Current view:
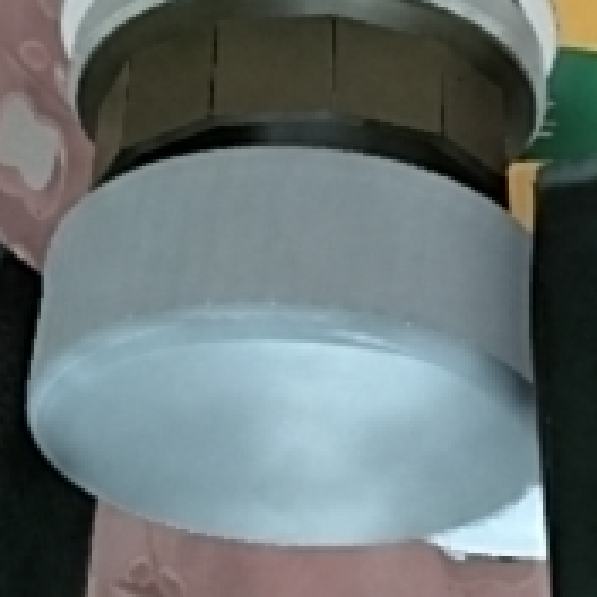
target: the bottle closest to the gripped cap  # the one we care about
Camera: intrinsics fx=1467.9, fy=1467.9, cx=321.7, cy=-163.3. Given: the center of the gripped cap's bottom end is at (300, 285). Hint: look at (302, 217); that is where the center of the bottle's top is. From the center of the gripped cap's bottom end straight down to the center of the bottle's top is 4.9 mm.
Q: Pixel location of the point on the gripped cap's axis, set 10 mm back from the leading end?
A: (291, 413)
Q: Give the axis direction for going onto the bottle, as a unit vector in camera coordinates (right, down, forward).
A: [0.03, -0.76, 0.65]
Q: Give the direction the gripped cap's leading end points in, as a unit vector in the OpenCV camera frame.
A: [0.05, -0.70, 0.71]
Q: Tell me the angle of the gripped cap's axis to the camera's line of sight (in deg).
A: 62 degrees
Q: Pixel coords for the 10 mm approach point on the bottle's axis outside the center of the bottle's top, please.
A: (297, 342)
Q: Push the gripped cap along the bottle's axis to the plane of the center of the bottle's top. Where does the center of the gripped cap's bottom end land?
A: (302, 226)
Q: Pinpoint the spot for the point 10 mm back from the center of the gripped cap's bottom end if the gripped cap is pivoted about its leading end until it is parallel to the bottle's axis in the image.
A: (295, 417)
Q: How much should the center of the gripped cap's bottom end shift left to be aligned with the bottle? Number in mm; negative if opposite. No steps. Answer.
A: 0.1
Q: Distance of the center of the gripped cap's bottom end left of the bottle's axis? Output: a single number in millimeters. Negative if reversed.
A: -0.1
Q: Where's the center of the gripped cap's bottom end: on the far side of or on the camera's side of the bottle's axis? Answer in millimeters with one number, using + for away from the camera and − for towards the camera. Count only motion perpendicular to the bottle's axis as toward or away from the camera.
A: 1.7
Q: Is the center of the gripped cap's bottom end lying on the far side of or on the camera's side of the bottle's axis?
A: far side
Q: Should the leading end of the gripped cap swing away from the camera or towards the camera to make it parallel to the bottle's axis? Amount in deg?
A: towards, 5 degrees
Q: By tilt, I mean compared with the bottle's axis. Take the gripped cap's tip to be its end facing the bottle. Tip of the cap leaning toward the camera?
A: No
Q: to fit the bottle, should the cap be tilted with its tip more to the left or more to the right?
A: left
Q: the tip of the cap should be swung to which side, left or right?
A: left
